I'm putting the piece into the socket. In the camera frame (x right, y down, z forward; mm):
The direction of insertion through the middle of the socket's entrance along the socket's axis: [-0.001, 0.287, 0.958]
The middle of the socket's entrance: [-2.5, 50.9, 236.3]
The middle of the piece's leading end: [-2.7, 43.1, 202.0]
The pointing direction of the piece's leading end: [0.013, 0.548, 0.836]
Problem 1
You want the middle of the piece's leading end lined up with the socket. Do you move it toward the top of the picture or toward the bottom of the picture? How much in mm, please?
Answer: up, 2.3 mm
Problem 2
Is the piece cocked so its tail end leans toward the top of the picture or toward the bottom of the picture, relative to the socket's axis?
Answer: up
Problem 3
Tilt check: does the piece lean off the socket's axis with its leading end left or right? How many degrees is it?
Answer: right, 1°
